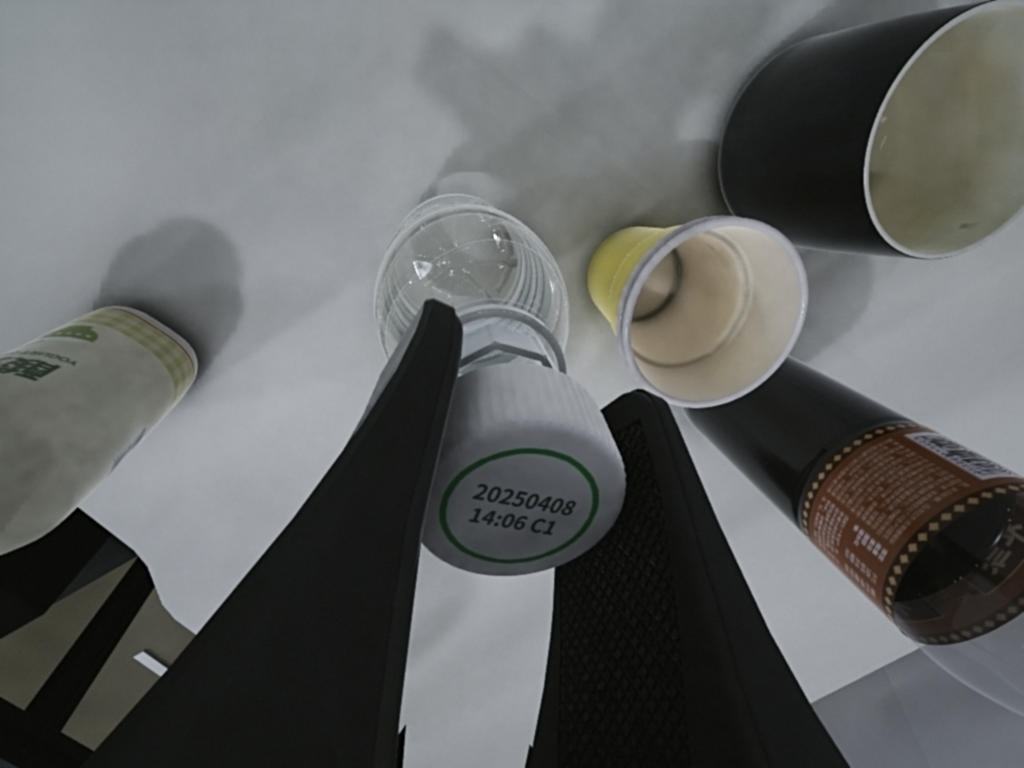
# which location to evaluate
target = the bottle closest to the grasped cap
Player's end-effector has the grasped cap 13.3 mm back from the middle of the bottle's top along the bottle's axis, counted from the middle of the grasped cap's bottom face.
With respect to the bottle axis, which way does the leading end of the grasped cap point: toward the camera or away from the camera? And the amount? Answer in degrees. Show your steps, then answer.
Leading end at (508, 444)
10 mm back along its center line: (516, 488)
If it were straight, that would be at (518, 479)
The difference has a component of 8.5 px away from the camera
At about 5.74 px/mm, that's 8.5 / 5.74 = 1.5 mm
Its rear end leans asin(1.5 / 10) = 9° that way, so its leading end points toward the camera
So: 9 degrees toward

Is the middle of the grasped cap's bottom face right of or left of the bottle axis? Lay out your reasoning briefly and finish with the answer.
Leading end at (508, 444), bottle at (501, 408)
Gap along the axis ≈ 13.3 mm
Pushed straight on, it lands at (497, 408)
Its miss has a component of 3.3 px left
Scale that way ≈ 5.4 px/mm
Offset = 3.3 / 5.4 = 0.6 mm
So: Left

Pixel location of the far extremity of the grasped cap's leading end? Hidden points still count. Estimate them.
(528, 509)

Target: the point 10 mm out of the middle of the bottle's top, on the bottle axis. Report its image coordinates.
(509, 434)

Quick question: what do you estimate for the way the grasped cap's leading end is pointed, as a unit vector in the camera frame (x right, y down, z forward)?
[-0.12, -0.54, 0.84]

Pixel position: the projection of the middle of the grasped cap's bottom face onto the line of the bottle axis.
(512, 444)

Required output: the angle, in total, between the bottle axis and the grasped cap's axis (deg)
9

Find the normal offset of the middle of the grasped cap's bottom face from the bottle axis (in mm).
0.7
